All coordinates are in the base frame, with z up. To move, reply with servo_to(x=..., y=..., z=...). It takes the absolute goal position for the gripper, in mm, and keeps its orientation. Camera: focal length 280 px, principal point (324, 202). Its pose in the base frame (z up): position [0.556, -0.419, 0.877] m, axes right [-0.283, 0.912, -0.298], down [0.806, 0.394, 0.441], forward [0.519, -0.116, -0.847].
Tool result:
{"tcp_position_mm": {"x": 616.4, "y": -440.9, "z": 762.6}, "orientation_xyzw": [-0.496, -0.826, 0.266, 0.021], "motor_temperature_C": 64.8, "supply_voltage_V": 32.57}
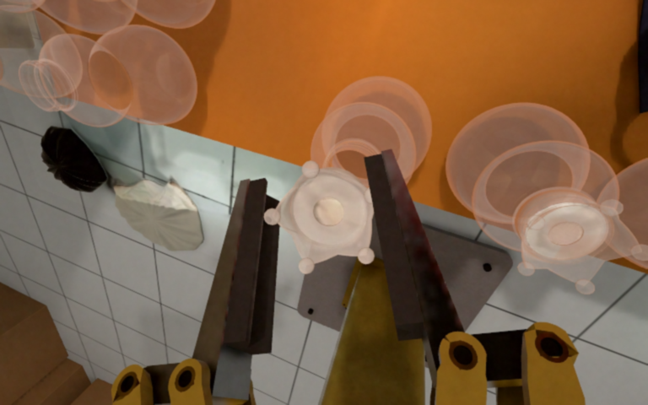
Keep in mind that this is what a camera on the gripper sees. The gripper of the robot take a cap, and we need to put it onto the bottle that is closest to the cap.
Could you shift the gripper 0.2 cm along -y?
servo_to(x=616.4, y=-442.9, z=762.6)
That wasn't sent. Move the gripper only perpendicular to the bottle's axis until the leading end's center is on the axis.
servo_to(x=612.0, y=-439.4, z=762.6)
